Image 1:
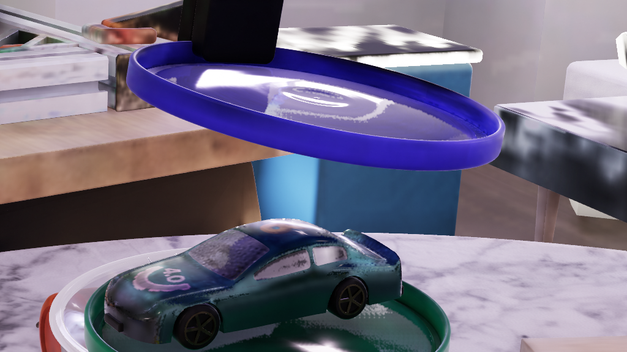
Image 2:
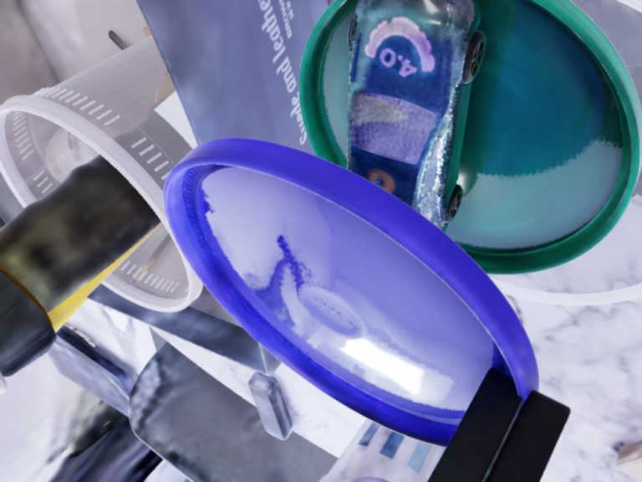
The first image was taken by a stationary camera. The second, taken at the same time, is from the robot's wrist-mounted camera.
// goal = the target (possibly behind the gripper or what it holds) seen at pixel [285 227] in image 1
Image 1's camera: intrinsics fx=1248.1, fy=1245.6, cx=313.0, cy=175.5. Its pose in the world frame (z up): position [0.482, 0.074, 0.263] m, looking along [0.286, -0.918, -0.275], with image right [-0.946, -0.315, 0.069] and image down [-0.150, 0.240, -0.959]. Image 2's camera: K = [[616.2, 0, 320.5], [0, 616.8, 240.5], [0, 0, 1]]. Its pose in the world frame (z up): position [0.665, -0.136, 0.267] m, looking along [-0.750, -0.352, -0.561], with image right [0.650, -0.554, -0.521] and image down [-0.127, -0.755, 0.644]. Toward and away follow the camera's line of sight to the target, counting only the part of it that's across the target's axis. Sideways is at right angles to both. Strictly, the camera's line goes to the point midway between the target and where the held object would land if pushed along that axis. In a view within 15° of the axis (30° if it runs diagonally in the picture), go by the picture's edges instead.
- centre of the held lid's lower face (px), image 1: (313, 114)
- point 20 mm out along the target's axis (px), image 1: (291, 143)
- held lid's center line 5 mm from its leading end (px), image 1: (317, 94)
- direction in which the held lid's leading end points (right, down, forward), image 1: [-0.19, 0.95, 0.26]
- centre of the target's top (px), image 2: (377, 188)
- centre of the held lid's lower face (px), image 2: (341, 296)
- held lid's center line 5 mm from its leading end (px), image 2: (329, 313)
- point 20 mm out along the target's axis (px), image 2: (332, 245)
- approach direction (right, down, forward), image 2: [0.52, -0.64, 0.56]
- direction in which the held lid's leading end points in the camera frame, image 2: [0.56, -0.69, 0.46]
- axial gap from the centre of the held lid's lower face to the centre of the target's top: 24.8 mm
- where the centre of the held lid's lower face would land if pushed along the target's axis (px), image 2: (394, 223)
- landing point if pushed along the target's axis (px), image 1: (306, 216)

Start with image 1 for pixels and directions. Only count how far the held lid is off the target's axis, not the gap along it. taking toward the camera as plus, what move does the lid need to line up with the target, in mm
+9.1 mm

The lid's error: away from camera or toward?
Away from the camera.

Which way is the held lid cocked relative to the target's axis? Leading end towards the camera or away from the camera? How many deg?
towards, 0.9 deg

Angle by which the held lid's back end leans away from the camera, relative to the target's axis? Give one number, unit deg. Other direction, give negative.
0.9

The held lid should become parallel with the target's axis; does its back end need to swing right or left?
left

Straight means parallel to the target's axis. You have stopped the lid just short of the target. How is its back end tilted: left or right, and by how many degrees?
Right, 6.8°

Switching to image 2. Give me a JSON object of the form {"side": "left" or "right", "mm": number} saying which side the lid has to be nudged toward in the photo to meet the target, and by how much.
{"side": "left", "mm": 8.1}
